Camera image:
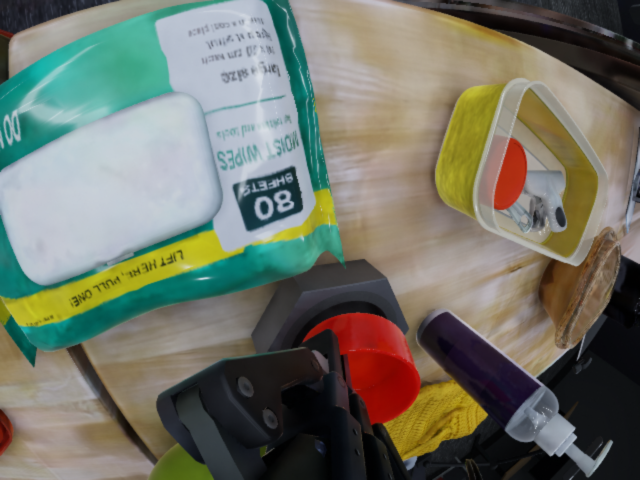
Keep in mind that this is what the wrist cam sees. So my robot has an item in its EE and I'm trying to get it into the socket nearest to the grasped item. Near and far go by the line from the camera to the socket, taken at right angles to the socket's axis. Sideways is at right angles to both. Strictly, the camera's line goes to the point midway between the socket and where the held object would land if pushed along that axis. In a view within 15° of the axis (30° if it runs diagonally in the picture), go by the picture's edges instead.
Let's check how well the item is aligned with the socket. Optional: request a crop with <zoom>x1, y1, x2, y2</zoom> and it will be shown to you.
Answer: <zoom>230, 210, 460, 440</zoom>
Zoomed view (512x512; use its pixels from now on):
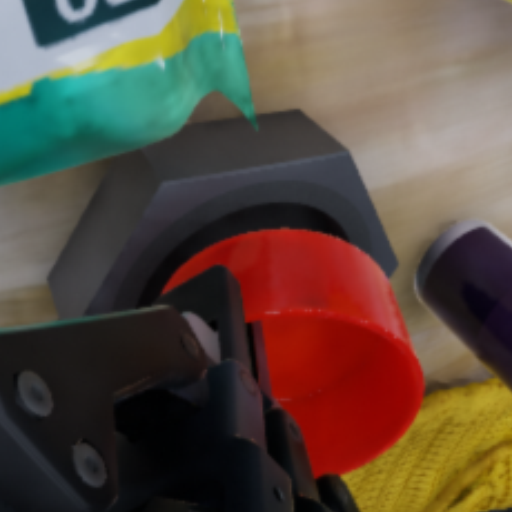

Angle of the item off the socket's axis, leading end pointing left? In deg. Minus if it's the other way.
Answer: -19.6

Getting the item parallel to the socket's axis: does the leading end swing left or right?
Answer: left

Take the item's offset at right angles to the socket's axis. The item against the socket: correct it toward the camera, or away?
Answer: away

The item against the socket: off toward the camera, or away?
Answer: toward the camera
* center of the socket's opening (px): (249, 305)
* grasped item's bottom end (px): (275, 322)
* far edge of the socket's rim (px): (291, 363)
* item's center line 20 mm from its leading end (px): (280, 370)
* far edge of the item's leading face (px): (316, 390)
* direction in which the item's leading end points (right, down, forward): [0.02, -0.38, 0.93]
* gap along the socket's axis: 18.9 mm
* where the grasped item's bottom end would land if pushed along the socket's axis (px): (249, 285)
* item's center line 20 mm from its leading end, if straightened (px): (307, 366)
